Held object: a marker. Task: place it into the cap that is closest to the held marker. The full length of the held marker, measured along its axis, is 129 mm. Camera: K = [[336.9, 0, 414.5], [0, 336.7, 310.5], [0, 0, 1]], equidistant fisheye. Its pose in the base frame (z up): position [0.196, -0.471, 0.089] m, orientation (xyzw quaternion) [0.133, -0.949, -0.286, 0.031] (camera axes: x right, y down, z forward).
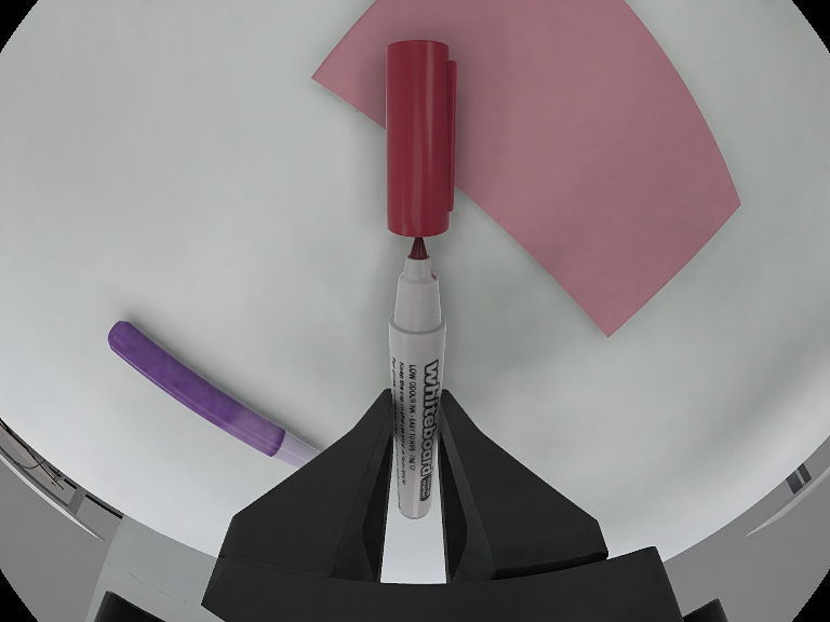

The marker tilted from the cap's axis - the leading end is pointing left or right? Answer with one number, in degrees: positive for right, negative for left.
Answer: 1
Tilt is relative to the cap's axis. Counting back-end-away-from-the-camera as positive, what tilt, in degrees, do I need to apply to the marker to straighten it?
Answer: 7 degrees
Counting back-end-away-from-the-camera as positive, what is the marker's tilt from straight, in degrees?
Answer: -7 degrees
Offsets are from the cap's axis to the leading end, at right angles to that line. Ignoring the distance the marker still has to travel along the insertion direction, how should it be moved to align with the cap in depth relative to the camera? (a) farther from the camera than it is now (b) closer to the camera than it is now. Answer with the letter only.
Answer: b
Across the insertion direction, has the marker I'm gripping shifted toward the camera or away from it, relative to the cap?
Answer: It has shifted away from the camera.
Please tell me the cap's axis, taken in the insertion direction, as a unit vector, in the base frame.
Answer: [0.27, -0.96, 0.01]
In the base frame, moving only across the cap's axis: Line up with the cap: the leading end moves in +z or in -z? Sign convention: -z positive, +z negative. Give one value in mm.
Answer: -2
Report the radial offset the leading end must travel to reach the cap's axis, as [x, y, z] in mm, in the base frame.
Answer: [0.2, 0.1, 1.5]
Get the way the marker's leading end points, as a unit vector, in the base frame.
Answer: [0.26, -0.96, -0.11]
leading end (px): (419, 233)
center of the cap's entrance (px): (418, 226)
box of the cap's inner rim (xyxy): [390, 218, 445, 236]
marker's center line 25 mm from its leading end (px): (417, 319)
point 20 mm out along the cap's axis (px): (418, 295)
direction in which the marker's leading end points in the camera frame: [0.01, -0.89, -0.46]
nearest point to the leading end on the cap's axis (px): (418, 235)
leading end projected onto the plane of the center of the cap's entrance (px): (419, 224)
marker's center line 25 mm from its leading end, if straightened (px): (418, 314)
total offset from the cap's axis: 2 mm
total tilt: 7°
